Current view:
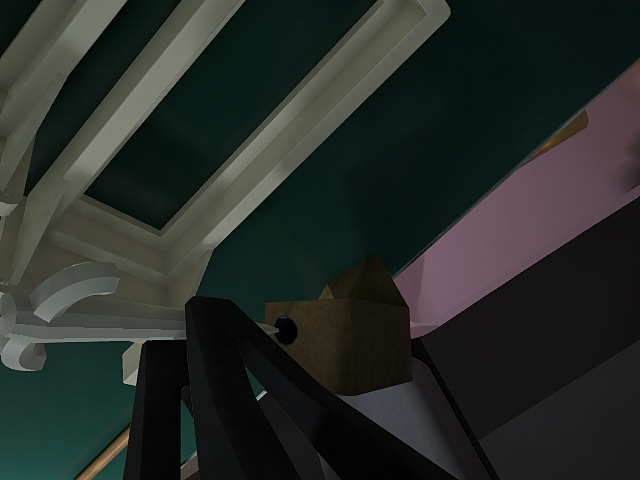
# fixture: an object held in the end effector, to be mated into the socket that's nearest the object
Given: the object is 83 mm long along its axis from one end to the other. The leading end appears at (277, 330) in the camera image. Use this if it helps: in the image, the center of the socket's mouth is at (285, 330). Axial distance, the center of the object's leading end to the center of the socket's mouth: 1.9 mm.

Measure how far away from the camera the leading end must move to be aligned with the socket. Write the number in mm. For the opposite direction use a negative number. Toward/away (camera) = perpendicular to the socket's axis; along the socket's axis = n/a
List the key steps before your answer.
Leading end at (277, 330), socket at (285, 330)
Gap along the axis ≈ 1.9 mm
Pushed straight in, it lands at (281, 330)
Its miss has a component of 4.2 px farther from the camera
Scale that way ≈ 2.57 px/mm
Offset = 4.2 / 2.57 = 1.6 mm
Answer: -1.6
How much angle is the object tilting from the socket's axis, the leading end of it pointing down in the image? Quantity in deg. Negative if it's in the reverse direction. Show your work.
Leading end at (277, 330)
50 mm back along its center line: (153, 323)
If it were straight, that would be at (158, 326)
The difference has a component of 3.1 px up in the image
At about 4.38 px/mm, that's 3.1 / 4.38 = 0.7 mm
Its rear end leans asin(0.7 / 50) = 1° that way, so its leading end points down in the image
Answer: 1
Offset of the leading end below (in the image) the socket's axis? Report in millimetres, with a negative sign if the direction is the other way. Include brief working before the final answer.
Leading end at (277, 330), socket at (285, 330)
Gap along the axis ≈ 1.9 mm
Pushed straight in, it lands at (281, 330)
Its miss has a component of 0.2 px down in the image
Scale that way ≈ 3.11 px/mm
Offset = 0.2 / 3.11 = 0.1 mm
Answer: 0.1
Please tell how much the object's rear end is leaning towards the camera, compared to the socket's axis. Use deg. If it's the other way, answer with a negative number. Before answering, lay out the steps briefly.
If it were straight, the object would be seen about 33° from end-on
It's seen about 35° from end-on
Its rear end leans 35 - 33 = 2° farther from the camera, so its leading end points closer to the camera
Answer: -2
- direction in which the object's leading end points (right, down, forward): [0.50, 0.19, 0.84]
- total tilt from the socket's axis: 2 deg
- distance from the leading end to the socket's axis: 1.6 mm
